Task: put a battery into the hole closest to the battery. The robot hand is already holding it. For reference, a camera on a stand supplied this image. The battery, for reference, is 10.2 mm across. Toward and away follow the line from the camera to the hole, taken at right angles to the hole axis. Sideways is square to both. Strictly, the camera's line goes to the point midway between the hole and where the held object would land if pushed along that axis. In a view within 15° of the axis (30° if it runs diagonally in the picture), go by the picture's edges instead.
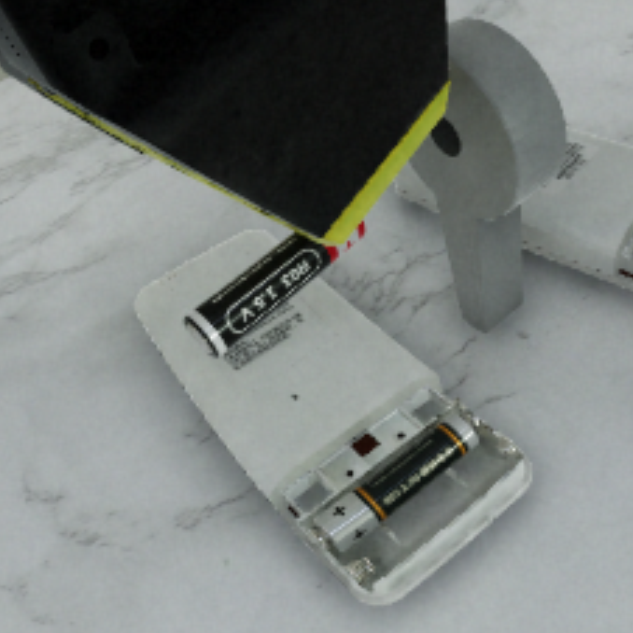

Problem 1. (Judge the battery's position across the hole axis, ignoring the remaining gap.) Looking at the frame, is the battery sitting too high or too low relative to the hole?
Too low
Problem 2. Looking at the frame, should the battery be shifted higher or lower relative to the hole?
Higher
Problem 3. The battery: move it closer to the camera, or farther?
Closer
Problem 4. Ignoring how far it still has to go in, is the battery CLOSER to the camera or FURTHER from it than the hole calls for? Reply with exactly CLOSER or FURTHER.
FURTHER
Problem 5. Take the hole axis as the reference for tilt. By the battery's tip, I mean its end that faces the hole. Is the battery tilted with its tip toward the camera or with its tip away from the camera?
It's tilted 8° with its tip away from the camera.
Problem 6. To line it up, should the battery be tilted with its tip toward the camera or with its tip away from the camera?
Tilt it 8° with its tip toward the camera.
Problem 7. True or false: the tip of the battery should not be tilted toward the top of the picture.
True
